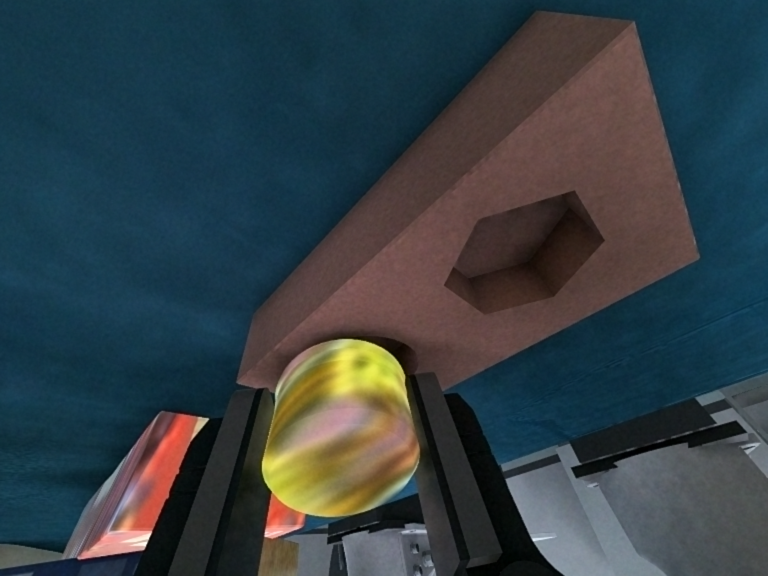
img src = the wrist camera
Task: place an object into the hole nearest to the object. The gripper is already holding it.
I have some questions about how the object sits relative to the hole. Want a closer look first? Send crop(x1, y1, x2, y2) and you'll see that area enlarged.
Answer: crop(160, 246, 490, 576)
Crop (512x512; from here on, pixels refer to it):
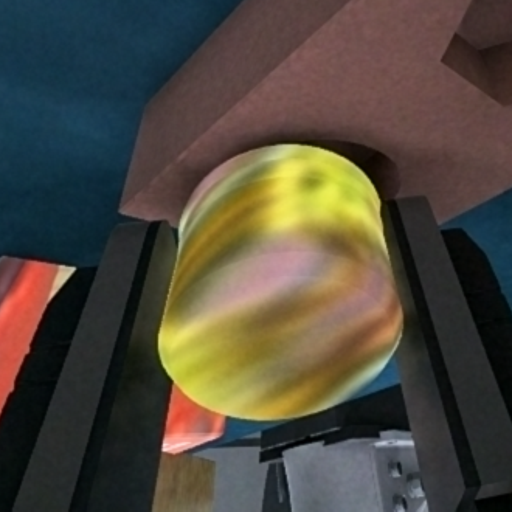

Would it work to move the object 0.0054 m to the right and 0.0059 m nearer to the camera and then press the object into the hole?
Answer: No. That move goes the wrong way. Tilt the object's rear end 20 deg further from the camera, pivoting on its leading end. Move the object 0.0054 m to the right and 0.0059 m further from the camera. Then slide it straight in.

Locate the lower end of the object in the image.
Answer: (282, 224)

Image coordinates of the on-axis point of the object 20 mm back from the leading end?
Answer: (282, 329)

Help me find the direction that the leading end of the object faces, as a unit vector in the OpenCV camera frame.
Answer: [-0.13, -0.41, 0.90]

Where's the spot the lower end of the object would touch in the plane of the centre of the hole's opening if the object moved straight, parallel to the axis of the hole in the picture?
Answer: (282, 180)

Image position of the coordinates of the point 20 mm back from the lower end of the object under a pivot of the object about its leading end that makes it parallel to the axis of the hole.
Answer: (284, 353)

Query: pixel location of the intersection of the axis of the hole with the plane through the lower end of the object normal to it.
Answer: (313, 236)
